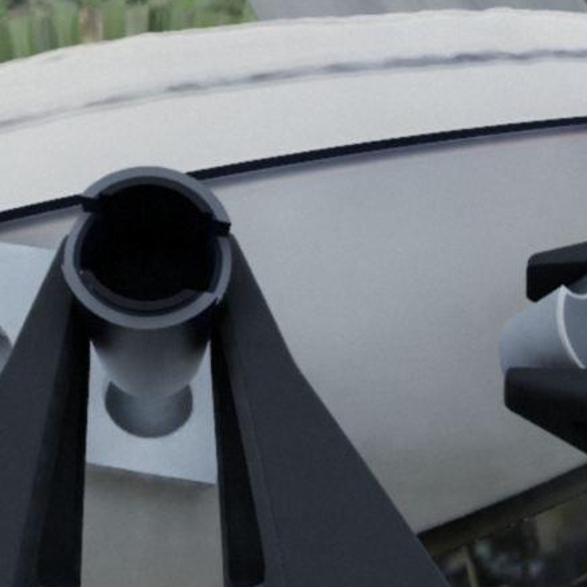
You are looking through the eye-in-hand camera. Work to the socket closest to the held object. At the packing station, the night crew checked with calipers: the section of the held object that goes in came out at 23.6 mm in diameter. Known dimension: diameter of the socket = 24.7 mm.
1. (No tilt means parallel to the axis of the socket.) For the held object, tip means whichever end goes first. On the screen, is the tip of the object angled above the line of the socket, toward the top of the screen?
Yes
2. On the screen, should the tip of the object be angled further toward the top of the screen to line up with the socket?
No
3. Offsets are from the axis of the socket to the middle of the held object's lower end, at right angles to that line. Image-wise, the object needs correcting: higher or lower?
Lower
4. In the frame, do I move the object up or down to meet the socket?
down
